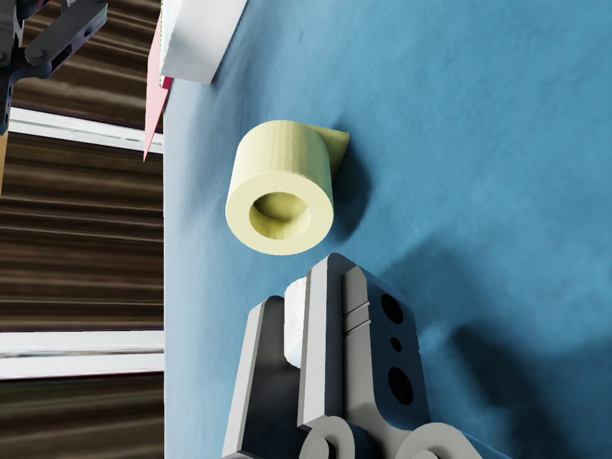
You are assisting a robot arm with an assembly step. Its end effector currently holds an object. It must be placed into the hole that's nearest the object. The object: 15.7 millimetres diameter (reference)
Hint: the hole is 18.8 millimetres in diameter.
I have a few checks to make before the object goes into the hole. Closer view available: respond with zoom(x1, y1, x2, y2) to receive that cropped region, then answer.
zoom(220, 130, 470, 380)
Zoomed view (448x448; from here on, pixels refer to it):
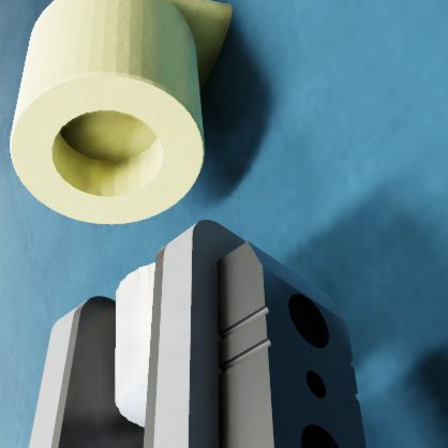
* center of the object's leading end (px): (173, 294)
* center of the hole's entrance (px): (107, 155)
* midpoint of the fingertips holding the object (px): (180, 343)
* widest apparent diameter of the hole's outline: 112 px
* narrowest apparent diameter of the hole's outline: 86 px
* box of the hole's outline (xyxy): [51, 110, 163, 196]
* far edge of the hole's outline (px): (108, 197)
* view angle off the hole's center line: 39 deg
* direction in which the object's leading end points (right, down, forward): [-0.03, -0.73, 0.68]
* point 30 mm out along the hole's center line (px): (100, 289)
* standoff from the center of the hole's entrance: 33.3 mm
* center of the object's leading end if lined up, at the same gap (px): (99, 307)
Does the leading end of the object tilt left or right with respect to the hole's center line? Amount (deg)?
left, 1 deg
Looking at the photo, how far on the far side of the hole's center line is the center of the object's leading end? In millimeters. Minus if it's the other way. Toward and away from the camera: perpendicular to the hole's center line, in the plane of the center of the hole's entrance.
-2.9
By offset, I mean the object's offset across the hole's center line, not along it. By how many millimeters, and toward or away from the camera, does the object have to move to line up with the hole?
2.9 mm away from the camera.
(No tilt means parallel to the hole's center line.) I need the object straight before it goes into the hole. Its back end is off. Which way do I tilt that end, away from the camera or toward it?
Toward the camera.
